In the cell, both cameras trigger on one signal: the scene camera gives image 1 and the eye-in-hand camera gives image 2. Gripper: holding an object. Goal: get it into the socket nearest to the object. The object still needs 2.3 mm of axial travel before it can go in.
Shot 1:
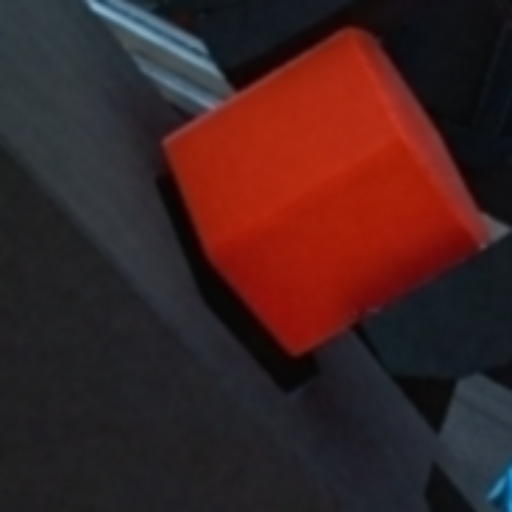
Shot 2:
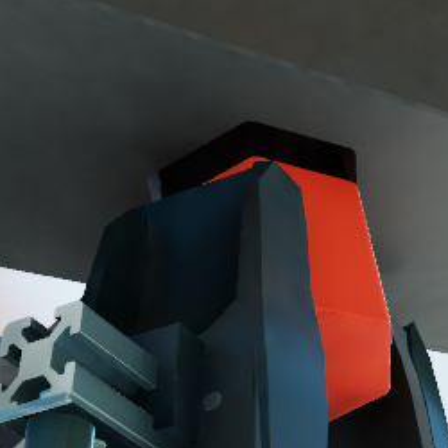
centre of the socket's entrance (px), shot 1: (241, 279)
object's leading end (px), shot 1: (243, 241)
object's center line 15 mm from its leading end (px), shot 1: (345, 181)
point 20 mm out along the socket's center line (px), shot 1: (377, 197)
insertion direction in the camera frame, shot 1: [-0.86, 0.51, 0.08]
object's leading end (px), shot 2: (262, 234)
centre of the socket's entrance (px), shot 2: (257, 205)
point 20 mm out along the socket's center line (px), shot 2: (273, 310)
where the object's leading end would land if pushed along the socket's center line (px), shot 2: (260, 223)
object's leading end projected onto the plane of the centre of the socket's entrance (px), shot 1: (228, 251)
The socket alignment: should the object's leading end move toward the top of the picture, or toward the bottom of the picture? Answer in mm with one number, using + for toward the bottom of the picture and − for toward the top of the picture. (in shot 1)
3.8
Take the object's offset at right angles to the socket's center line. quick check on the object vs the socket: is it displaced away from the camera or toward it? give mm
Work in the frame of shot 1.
away from the camera, 2.2 mm
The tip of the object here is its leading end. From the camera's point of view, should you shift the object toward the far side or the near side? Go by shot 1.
The near side
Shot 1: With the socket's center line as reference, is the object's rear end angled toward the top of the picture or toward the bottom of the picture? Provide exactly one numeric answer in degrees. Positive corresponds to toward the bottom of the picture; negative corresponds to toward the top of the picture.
0
